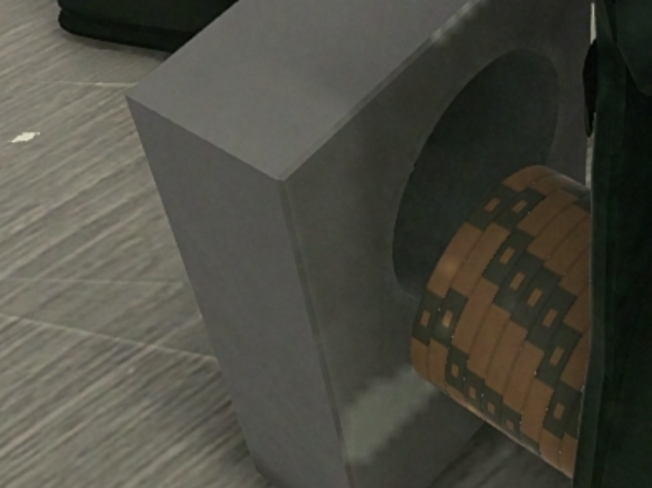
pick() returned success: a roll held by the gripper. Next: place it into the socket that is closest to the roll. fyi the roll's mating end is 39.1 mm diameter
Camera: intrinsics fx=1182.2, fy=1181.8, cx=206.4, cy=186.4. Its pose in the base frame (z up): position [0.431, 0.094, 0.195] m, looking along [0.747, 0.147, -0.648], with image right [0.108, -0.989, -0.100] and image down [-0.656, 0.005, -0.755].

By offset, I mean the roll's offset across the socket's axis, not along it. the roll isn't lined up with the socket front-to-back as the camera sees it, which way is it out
back, away from the camera

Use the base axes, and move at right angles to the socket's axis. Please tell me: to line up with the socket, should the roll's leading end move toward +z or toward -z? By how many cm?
+z, 1.55 cm

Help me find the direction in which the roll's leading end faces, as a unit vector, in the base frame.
[0.64, 0.77, 0.04]

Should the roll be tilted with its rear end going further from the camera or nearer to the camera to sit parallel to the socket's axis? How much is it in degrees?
Nearer, 1°

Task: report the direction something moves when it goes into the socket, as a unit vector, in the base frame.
[0.64, 0.77, 0.00]

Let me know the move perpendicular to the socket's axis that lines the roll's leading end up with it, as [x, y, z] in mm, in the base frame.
[2.6, -2.2, 15.5]

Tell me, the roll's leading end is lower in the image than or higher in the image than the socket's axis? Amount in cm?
Lower, 1.29 cm

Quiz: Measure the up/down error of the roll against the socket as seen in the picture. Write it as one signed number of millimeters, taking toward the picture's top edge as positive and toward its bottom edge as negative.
-12.9 mm

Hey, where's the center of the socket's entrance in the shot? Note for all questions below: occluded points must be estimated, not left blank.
(480, 178)

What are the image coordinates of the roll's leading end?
(487, 274)

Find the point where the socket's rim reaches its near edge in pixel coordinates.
(424, 144)

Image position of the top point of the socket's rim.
(546, 54)

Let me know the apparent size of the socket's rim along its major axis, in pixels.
278 px

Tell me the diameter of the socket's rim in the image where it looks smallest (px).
119 px

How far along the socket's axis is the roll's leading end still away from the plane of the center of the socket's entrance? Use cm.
0.47 cm

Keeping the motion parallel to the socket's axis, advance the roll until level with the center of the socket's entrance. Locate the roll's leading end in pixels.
(462, 261)

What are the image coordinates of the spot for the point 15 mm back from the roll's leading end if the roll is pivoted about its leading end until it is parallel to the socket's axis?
(569, 319)

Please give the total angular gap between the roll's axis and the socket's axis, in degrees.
2°
